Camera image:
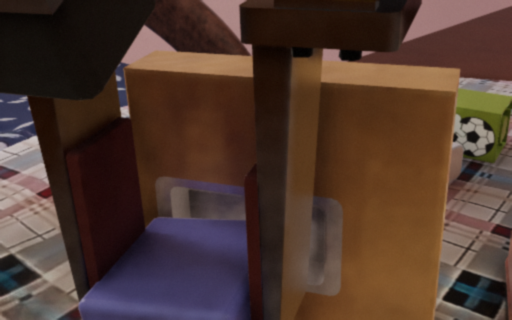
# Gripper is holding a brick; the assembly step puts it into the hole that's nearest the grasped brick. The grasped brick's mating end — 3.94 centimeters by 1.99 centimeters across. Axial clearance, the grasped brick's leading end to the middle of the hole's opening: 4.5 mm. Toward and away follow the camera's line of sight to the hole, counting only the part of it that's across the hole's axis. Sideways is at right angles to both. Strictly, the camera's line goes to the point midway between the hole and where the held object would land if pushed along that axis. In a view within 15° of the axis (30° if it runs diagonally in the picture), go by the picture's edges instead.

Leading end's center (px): (224, 247)
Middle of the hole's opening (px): (245, 235)
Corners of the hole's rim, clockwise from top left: (169, 185), (325, 206), (324, 287), (177, 261)
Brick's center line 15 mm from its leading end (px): (201, 279)
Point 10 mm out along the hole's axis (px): (232, 254)
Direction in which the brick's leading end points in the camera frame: [0.33, -0.43, 0.84]
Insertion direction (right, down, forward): [0.33, -0.40, 0.85]
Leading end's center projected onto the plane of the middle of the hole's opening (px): (230, 238)
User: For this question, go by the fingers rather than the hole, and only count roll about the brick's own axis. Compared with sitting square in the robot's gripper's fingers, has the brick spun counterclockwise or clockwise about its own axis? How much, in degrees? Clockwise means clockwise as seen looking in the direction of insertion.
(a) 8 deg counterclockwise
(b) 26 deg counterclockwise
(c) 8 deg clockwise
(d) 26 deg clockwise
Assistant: a
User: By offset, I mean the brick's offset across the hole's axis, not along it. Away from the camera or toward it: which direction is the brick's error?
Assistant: Away from the camera.
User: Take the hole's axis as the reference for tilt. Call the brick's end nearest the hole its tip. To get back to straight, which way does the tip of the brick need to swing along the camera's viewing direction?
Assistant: Away from the camera
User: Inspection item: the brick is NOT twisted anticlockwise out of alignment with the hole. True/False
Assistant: False
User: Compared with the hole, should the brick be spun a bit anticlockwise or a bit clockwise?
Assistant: clockwise
